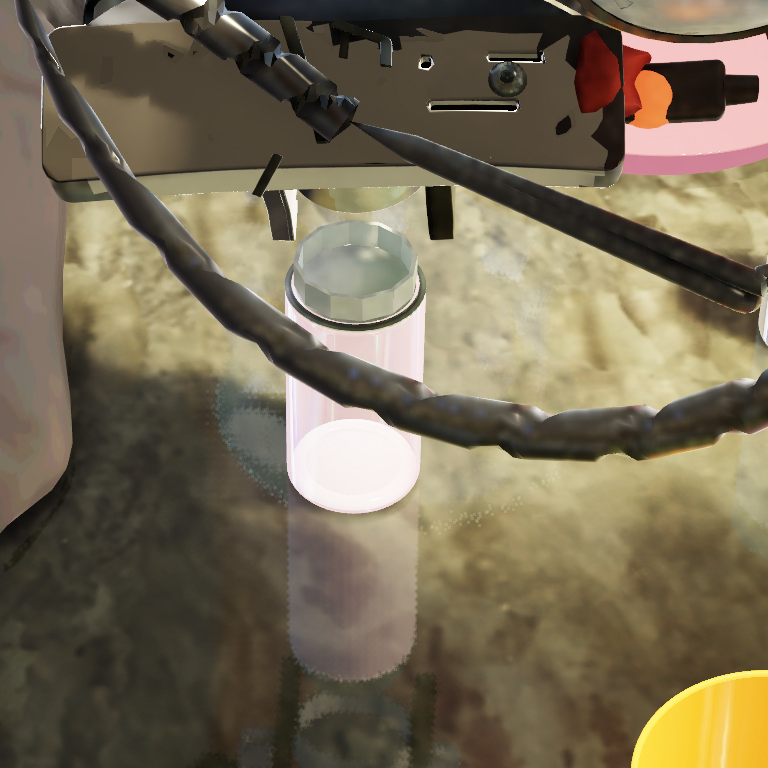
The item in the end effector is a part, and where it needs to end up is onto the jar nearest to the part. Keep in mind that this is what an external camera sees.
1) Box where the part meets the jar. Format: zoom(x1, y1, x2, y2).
zoom(180, 10, 500, 330)
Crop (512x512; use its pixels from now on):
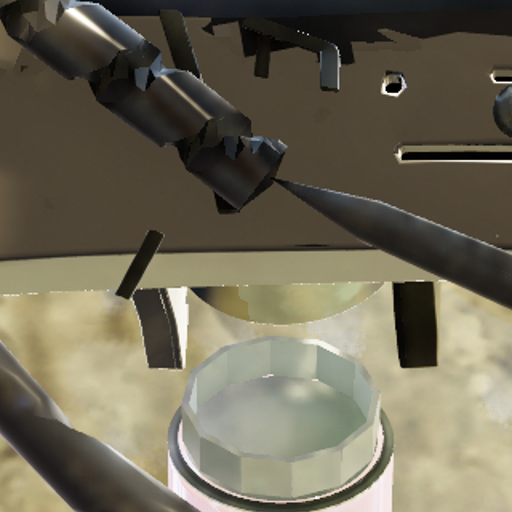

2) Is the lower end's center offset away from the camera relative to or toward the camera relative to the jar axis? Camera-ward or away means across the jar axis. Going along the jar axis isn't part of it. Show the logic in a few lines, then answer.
Lower end at x=289, y=236, jar at x=280, y=397
Gap along the axis ≈ 36.6 mm
Pushed straight on, it lands at x=287, y=390
Its miss has a component of 6.9 px away from the camera
Scale that way ≈ 3.38 px/mm
Offset = 6.9 / 3.38 = 2.0 mm
Answer: away

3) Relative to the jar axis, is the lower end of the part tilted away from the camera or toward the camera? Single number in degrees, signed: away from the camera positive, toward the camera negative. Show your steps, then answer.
If it were straight, the part would be seen about 52° from end-on
It's seen about 42° from end-on
Its upper end leans 52 - 42 = 10° toward the camera, so its lower end points away from the camera
Answer: +10

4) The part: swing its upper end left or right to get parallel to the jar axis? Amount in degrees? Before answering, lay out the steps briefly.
Lower end at x=289, y=236
10 mm back along its center line: x=285, y=199
If it were straight, that would be at x=290, y=193
The difference has a component of 4.7 px left
At about 5.5 px/mm, that's 4.7 / 5.5 = 0.9 mm
Its upper end leans asin(0.9 / 10) = 5° that way, so its lower end points right
Answer: right, 5°

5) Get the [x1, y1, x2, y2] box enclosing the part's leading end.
[172, 150, 407, 326]

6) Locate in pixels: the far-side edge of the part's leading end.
x=288, y=150

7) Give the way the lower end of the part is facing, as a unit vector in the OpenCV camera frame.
[0.07, 0.61, 0.79]

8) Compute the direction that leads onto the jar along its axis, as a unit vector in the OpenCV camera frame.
[-0.01, 0.74, 0.67]

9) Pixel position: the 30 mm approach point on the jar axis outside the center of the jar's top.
x=281, y=272
